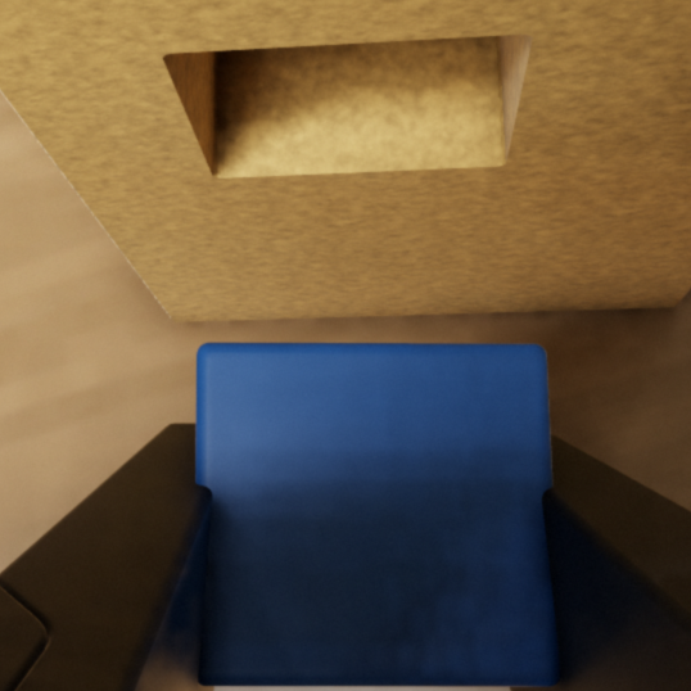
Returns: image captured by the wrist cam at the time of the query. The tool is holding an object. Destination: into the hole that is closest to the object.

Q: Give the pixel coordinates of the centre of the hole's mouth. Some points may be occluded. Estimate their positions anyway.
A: (351, 116)
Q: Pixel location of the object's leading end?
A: (355, 369)
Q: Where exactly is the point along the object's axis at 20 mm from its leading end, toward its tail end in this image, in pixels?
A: (359, 619)
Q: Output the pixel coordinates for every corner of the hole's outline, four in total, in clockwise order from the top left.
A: (160, 54), (533, 33), (505, 166), (213, 178)
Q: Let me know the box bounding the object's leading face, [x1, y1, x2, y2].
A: [196, 340, 548, 392]
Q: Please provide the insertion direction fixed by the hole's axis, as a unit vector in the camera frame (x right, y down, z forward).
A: [0.00, -0.97, 0.24]
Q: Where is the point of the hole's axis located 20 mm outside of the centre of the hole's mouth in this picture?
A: (357, 357)
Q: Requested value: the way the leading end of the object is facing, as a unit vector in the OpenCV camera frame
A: [0.00, -0.98, 0.20]
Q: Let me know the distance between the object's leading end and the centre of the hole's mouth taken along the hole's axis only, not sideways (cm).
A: 1.97 cm
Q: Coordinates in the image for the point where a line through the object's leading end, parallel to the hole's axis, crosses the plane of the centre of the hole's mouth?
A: (350, 143)
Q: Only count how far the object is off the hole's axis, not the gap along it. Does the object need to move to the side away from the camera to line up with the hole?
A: No
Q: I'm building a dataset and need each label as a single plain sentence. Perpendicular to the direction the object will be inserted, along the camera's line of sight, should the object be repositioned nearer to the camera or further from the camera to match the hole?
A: It should be repositioned nearer to the camera.
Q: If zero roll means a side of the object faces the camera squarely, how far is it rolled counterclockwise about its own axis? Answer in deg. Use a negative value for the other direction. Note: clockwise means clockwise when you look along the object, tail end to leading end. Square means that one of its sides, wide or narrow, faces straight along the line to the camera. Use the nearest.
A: -6
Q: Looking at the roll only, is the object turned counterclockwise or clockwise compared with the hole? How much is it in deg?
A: clockwise, 8°
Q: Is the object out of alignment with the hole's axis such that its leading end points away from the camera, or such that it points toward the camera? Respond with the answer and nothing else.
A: toward
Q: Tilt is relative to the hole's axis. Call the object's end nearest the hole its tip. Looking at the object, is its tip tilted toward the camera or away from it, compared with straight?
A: toward
